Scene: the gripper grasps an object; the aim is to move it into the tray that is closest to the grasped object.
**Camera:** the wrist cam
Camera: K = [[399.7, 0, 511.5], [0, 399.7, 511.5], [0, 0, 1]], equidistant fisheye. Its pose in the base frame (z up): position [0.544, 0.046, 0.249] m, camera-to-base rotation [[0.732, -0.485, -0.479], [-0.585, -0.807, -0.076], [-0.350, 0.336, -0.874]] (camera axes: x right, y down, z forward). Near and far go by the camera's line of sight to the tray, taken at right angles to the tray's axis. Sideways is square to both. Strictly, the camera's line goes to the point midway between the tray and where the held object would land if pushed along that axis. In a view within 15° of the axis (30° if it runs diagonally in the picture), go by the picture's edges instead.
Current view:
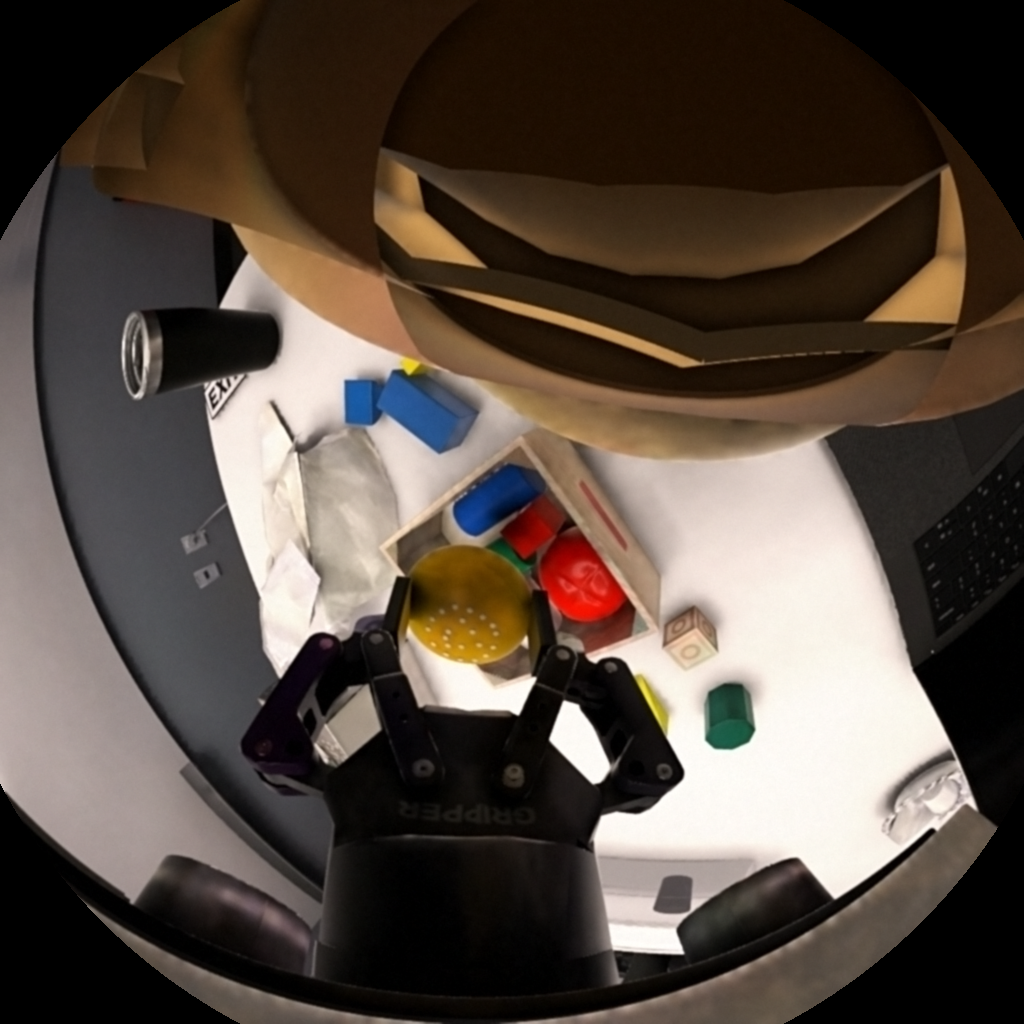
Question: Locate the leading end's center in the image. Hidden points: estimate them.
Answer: (468, 601)

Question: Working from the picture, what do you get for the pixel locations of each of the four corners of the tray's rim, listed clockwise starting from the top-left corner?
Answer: (385, 549), (521, 443), (649, 628), (494, 686)

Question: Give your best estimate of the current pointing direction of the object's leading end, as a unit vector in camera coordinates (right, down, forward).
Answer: [0.10, -0.34, 0.94]

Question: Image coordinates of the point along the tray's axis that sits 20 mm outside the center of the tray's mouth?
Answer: (492, 606)

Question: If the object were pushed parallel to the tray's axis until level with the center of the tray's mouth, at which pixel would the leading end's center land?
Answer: (495, 569)

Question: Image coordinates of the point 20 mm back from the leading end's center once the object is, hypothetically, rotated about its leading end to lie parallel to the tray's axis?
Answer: (450, 623)

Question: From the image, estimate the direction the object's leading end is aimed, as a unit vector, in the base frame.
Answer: [-0.21, 0.15, -0.97]

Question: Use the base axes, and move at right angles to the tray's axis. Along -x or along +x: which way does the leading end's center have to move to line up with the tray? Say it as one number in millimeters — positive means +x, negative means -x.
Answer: -2.7

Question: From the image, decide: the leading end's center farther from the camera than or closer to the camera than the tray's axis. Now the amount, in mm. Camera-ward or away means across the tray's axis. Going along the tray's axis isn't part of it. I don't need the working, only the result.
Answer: closer, 6.6 mm

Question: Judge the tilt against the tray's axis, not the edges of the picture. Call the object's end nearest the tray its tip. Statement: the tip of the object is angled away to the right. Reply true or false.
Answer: false

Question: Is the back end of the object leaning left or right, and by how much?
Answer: Right, 11.9°

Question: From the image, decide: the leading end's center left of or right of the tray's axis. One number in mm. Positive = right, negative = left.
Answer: -11.2

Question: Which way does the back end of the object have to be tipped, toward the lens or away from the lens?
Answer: Away from the lens

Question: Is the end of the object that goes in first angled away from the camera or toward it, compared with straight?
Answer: away

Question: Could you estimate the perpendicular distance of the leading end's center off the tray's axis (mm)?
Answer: 13.0 mm
